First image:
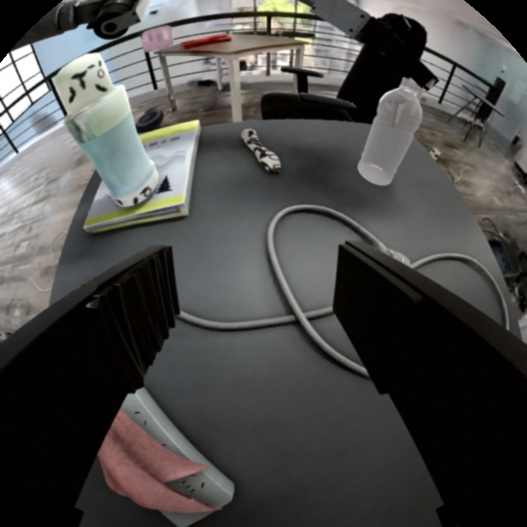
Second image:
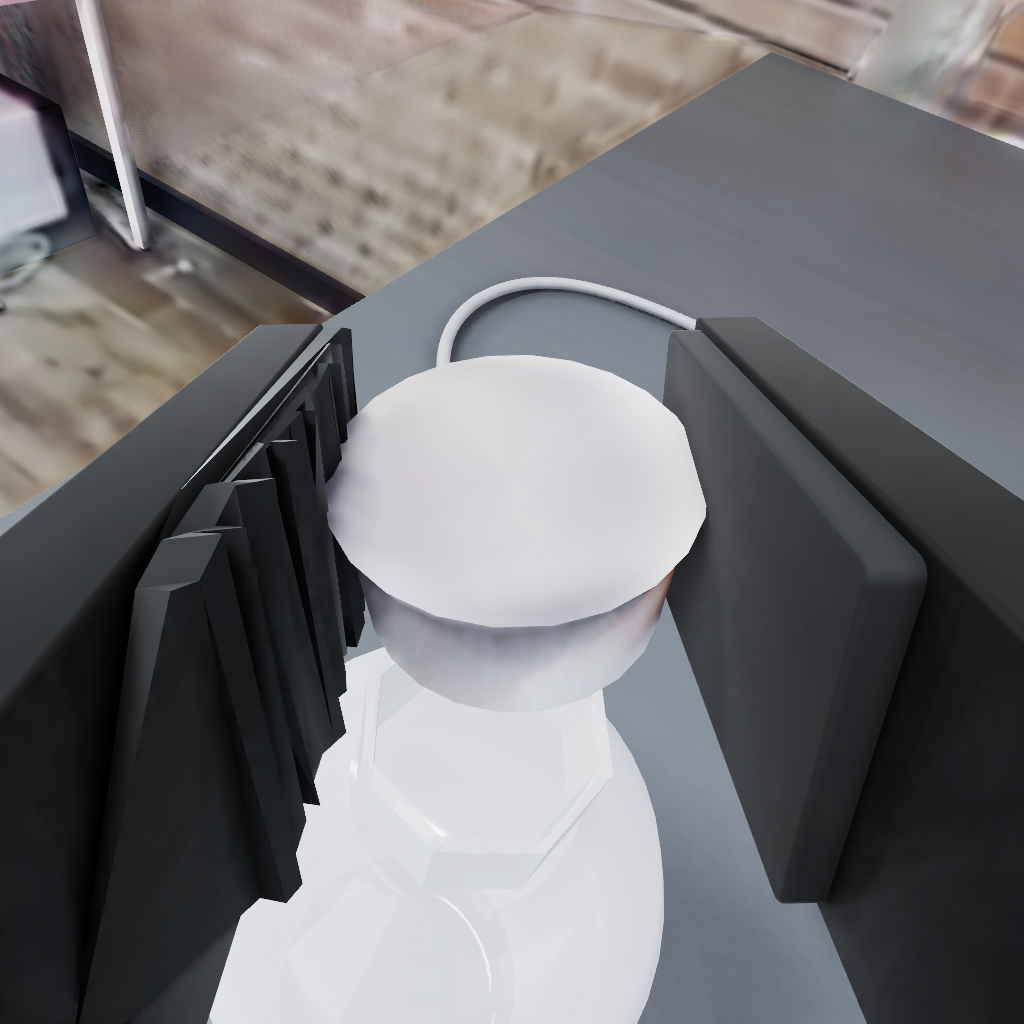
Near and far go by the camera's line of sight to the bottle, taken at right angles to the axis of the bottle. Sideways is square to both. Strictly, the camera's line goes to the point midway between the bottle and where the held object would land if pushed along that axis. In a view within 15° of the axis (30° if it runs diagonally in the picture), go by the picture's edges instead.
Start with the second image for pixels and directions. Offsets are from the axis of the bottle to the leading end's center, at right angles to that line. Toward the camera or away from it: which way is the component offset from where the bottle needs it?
Away

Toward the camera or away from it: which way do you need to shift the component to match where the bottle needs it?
Toward

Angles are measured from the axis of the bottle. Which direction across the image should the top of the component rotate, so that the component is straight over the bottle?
Right

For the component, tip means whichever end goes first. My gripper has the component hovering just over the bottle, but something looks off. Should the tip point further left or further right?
Further left.

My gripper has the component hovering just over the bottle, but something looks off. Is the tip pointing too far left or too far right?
Too far right.
